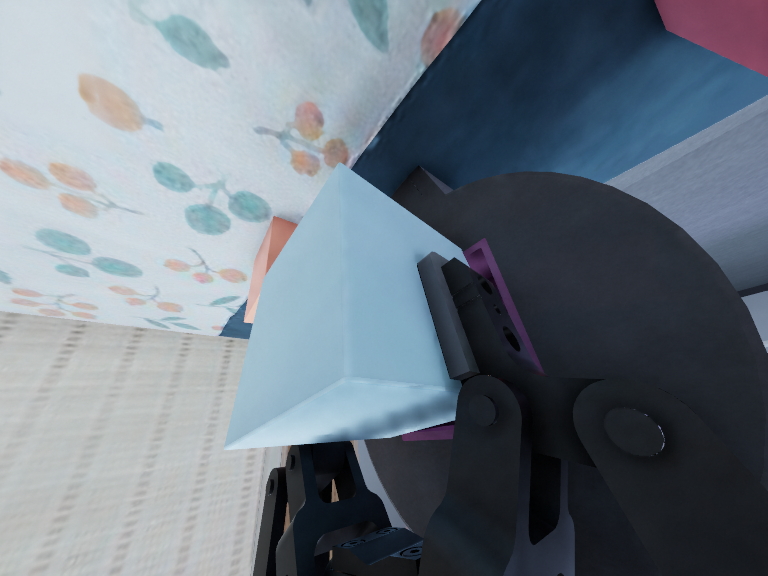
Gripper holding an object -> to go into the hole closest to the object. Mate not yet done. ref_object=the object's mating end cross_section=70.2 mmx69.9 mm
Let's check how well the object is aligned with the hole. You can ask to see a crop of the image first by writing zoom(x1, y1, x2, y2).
zoom(210, 116, 670, 576)
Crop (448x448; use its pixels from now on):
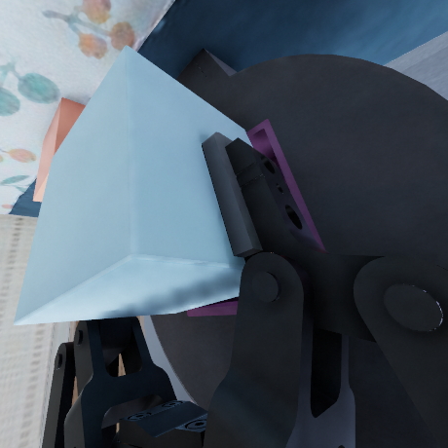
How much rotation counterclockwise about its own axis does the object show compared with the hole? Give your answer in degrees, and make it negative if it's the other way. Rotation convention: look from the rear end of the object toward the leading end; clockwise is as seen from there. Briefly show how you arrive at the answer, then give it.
Across its leading end, its midline runs from x=197, y=165 to x=231, y=298
Matched to the hole, that would run from x=202, y=161 to x=223, y=299
So it's rolled about 7° counterclockwise
So: 7
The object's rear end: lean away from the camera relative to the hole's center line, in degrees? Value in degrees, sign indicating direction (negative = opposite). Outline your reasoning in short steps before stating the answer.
Leading end at x=211, y=219
50 mm back along its center line: x=124, y=195
If it were straight, that would be at x=120, y=208
The difference has a component of 2.0 px closer to the camera
At about 1.15 px/mm, that's 2.0 / 1.15 = 1.7 mm
Its rear end leans asin(1.7 / 50) = 2° that way, so its leading end points farther from the camera
So: -2
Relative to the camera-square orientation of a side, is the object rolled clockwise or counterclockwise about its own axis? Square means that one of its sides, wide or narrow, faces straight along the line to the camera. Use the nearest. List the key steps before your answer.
Across its leading end, its midline runs from x=197, y=165 to x=231, y=298
Square to the camera, that would run from x=226, y=154 to x=193, y=292
So it's rolled about 36° counterclockwise
So: Counterclockwise
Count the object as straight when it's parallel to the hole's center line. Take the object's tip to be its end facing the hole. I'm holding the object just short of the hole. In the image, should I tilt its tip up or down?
Up
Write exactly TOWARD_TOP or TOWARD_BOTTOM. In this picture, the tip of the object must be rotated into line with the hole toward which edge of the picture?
TOWARD_TOP
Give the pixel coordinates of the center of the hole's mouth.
x=225, y=222
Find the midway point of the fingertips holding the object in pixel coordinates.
x=159, y=196
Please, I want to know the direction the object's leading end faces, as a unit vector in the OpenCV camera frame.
[0.76, 0.31, 0.57]
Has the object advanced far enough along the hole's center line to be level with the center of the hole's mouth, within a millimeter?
No
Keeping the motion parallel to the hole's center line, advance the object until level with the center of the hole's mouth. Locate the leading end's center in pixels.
x=226, y=221
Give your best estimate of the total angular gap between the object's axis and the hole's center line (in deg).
6
